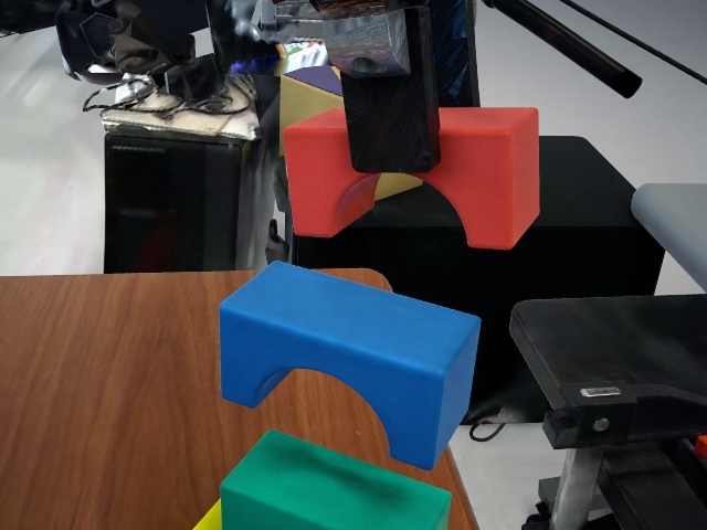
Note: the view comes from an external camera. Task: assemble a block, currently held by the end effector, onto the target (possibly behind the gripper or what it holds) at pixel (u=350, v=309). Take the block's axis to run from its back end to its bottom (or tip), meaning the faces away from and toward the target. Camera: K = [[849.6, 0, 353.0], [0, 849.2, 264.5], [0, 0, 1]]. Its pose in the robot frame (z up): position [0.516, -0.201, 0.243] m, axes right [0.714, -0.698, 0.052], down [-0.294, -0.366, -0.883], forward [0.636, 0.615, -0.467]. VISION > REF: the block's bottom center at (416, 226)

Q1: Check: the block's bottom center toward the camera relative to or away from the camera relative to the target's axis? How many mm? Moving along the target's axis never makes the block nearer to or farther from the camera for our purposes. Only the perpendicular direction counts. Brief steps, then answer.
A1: Bottom at (416, 226), target at (350, 309)
Gap along the axis ≈ 12.3 mm
Pushed straight on, it lands at (412, 266)
Its miss has a component of 47.7 px away from the camera
Scale that way ≈ 1.86 px/mm
Offset = 47.7 / 1.86 = 25.6 mm
So: Away, 25.6 mm
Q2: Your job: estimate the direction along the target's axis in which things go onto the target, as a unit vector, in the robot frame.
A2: [0.00, 0.00, -1.00]
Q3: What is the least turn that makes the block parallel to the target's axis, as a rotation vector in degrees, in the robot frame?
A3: [11, 0, 0]
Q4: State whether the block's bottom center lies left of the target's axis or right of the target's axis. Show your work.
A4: Bottom at (416, 226), target at (350, 309)
Gap along the axis ≈ 12.3 mm
Pushed straight on, it lands at (412, 266)
Its miss has a component of 58.8 px right
Scale that way ≈ 3.81 px/mm
Offset = 58.8 / 3.81 = 15.4 mm
So: Right
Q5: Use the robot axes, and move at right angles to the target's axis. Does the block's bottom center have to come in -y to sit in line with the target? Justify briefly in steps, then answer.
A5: Move right ≈ -15.4 mm, along [0.66, -0.75, 0.00]
Move away from the camera ≈ -25.7 mm, along [0.75, 0.66, 0.00]
y: -15.4 × -0.75 + -25.7 × 0.66 = -5.4 mm
So: Yes
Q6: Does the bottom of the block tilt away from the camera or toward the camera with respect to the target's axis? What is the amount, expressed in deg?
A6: Toward, 7°
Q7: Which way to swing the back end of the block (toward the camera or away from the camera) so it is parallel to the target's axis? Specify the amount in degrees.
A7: Toward, 7°
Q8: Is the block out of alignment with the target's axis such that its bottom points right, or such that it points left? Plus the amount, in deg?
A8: Right, 8°
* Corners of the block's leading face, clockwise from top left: (292, 236), (339, 205), (540, 215), (512, 251)
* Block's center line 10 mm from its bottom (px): (414, 190)
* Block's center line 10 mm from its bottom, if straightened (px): (419, 192)
